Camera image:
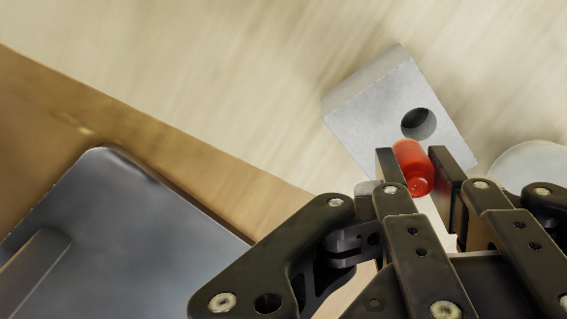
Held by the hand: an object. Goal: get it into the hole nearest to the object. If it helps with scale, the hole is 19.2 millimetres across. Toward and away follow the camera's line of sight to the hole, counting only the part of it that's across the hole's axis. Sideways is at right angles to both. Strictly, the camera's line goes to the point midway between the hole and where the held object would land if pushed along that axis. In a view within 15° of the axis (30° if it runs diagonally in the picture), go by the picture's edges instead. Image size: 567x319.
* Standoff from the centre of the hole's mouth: 23.8 mm
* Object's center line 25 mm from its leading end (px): (415, 182)
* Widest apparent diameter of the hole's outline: 37 px
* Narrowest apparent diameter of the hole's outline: 32 px
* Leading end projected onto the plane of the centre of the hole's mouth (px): (396, 131)
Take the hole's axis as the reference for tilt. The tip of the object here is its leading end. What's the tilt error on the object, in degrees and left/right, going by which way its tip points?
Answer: 3° right
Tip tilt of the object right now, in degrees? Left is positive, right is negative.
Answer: -3°
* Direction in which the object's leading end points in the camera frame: [-0.03, -0.47, 0.88]
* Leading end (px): (406, 152)
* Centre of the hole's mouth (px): (418, 124)
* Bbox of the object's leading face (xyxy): [389, 137, 422, 167]
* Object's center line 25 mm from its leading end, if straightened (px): (418, 180)
